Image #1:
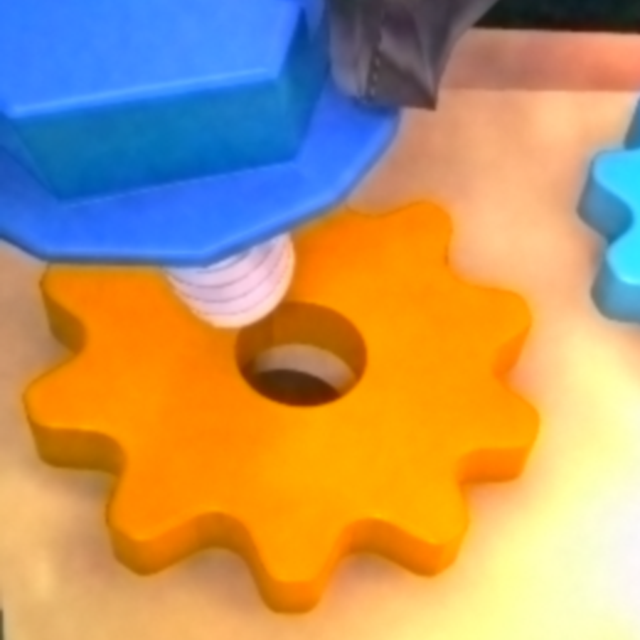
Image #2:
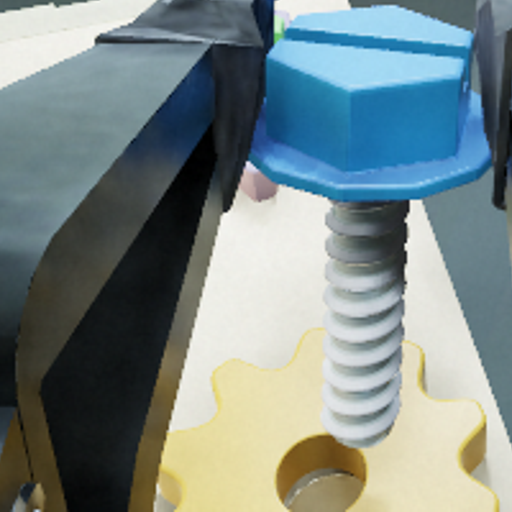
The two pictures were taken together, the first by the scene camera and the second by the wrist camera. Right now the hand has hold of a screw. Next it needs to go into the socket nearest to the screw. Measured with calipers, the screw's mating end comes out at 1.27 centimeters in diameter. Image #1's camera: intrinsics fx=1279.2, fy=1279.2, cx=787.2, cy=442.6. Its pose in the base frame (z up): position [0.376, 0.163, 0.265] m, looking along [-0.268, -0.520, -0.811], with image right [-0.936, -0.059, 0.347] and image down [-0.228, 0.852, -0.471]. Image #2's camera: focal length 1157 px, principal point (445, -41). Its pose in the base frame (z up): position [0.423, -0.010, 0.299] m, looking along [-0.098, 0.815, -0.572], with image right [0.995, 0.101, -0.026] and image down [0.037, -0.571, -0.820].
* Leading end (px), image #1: (235, 278)
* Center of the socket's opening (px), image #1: (302, 352)
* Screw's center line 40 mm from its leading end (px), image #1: (159, 81)
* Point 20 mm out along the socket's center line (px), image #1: (310, 243)
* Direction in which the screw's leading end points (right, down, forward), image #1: [-0.27, 0.22, 0.94]
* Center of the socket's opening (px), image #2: (321, 475)
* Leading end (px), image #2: (360, 421)
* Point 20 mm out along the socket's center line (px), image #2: (308, 394)
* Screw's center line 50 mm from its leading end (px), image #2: (370, 107)
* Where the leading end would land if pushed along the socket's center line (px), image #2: (365, 471)
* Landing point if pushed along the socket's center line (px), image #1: (235, 346)
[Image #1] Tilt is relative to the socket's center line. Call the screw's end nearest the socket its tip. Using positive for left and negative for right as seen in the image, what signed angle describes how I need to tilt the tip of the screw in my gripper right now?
6°
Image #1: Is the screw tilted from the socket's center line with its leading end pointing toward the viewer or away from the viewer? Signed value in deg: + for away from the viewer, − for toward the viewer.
15
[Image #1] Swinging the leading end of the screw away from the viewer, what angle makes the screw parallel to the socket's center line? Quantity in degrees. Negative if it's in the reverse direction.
-15
